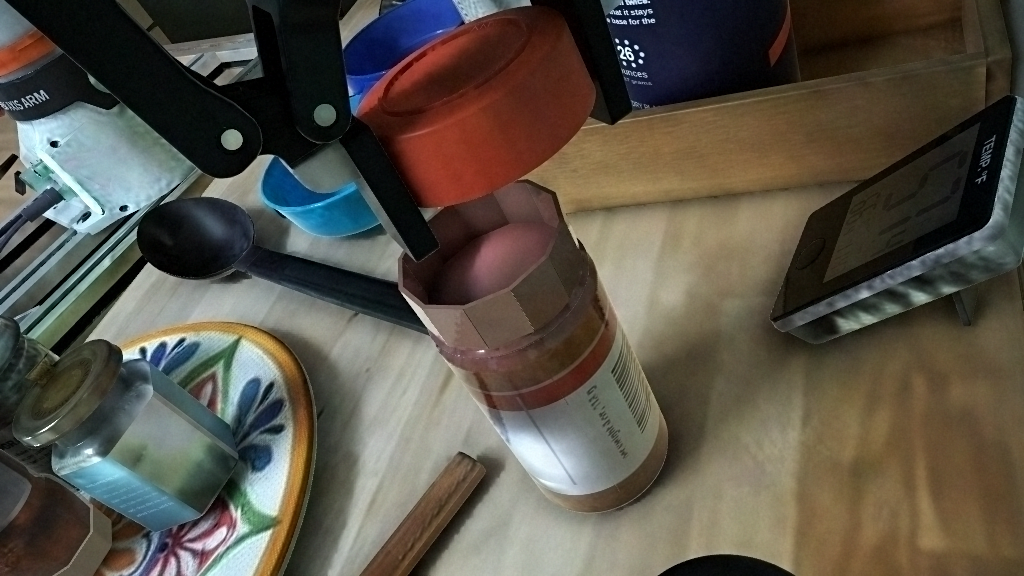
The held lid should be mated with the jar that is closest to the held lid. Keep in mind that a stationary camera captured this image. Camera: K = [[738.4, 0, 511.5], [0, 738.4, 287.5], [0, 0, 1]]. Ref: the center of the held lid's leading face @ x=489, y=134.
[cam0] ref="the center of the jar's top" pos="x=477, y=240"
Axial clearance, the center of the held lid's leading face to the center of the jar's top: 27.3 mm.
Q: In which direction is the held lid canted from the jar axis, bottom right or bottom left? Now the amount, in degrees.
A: 0°
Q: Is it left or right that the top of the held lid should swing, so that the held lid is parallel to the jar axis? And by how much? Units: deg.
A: 0°
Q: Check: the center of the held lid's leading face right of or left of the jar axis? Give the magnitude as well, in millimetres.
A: Right, 16.4 mm
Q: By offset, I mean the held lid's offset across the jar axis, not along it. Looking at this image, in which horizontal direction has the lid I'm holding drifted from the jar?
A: To the right.
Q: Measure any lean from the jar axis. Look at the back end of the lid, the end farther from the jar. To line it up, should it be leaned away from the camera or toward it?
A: Toward it
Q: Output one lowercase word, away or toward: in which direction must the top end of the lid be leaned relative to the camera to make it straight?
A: toward
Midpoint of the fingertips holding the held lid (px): x=514, y=187
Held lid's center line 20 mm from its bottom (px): x=453, y=66
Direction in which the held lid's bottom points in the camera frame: [0.41, 0.70, 0.58]
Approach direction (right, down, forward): [0.39, 0.66, 0.64]
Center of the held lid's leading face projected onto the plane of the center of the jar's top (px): x=529, y=212
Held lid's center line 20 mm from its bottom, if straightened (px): x=455, y=68
